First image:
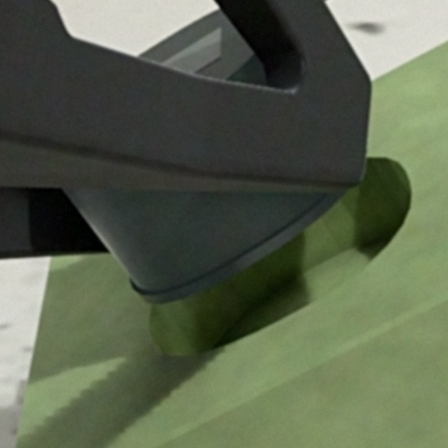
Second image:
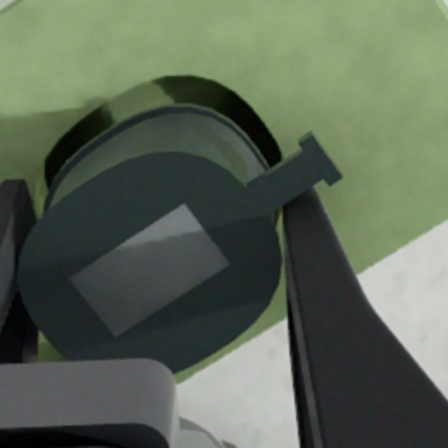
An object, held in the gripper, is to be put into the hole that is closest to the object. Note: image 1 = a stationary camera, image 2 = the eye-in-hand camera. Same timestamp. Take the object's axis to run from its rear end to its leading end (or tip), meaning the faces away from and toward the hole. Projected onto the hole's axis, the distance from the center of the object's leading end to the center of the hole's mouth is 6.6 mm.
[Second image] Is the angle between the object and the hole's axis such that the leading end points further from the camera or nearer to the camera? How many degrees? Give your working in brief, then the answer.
If it were straight, the object would be seen about 22° from end-on
It's seen about 23° from end-on
Its rear end leans 23 - 22 = 1° further from the camera, so its leading end points nearer to the camera
=> 1 degree nearer

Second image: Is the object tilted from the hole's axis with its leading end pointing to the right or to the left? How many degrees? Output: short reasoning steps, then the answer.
Leading end at [161, 209]
20 mm back along its center line: [149, 270]
If it were straight, that would be at [158, 269]
The difference has a component of 8.9 px to the left
At about 7.92 px/mm, that's 8.9 / 7.92 = 1.1 mm
Its rear end leans asin(1.1 / 20) = 3° that way, so its leading end points to the right
=> 3 degrees right

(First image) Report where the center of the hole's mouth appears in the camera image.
[278, 252]

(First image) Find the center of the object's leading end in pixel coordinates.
[251, 211]

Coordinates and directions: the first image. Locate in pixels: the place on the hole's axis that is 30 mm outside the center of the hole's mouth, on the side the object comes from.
[149, 57]

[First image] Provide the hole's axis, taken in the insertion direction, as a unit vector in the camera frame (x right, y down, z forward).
[0.48, 0.79, 0.38]

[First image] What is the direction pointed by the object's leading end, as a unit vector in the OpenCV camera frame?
[0.52, 0.78, 0.35]

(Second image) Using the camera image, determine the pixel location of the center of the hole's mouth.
[161, 192]

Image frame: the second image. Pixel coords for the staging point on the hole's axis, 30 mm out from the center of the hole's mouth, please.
[156, 279]

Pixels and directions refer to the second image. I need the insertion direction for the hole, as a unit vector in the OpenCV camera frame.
[-0.04, -0.27, 0.96]

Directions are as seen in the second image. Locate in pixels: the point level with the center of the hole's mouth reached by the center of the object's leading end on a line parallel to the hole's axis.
[162, 193]

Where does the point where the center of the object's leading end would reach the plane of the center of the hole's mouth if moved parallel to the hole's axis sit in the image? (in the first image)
[278, 252]

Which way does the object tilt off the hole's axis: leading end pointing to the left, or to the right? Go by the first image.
Right

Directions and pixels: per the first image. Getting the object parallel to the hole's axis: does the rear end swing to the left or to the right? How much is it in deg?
2 degrees right

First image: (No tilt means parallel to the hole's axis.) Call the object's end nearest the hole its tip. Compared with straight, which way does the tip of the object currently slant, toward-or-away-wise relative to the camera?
Toward the camera

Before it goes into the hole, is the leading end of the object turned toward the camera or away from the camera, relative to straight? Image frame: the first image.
toward
